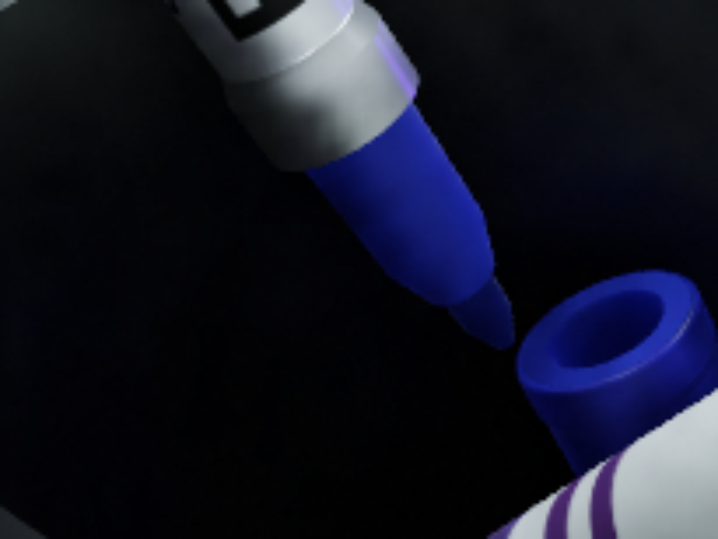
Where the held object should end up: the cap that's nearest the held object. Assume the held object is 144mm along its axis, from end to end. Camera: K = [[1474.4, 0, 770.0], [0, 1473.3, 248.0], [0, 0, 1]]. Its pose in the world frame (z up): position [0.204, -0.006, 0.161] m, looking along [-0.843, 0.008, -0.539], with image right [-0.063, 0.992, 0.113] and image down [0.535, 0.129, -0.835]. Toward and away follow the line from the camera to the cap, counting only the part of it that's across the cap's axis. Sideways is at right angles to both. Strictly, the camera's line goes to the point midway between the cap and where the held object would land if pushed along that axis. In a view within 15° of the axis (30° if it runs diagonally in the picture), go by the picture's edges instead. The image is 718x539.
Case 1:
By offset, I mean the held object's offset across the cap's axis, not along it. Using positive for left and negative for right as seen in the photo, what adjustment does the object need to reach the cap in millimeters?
-7 mm
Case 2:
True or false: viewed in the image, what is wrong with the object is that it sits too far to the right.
False
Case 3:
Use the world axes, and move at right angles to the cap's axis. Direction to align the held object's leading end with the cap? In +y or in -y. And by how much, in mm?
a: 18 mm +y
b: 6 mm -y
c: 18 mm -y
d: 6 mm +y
d
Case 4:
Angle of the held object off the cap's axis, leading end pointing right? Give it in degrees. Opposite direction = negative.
5
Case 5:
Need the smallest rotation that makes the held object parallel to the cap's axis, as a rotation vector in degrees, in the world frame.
[-2, -7, -3]
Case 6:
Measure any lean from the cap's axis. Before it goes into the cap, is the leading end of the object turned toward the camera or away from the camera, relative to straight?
away
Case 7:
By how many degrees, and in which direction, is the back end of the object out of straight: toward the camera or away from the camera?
6°, toward the camera
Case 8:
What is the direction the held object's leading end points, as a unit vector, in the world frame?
[-0.14, 0.47, -0.87]
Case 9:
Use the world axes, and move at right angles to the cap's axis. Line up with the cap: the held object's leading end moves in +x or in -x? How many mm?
-x, 4 mm
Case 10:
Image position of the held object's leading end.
[506, 342]
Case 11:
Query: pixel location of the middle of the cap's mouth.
[605, 327]
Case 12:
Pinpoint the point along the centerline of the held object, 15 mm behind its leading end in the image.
[405, 201]
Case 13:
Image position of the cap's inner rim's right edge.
[658, 300]
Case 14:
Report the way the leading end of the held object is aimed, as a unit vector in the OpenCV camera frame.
[0.38, 0.72, 0.59]
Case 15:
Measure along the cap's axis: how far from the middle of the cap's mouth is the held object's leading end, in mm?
3 mm
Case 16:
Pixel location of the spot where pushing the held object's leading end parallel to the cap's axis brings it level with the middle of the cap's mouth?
[524, 375]
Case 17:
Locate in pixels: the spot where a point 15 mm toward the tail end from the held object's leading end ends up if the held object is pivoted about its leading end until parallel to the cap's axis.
[419, 182]
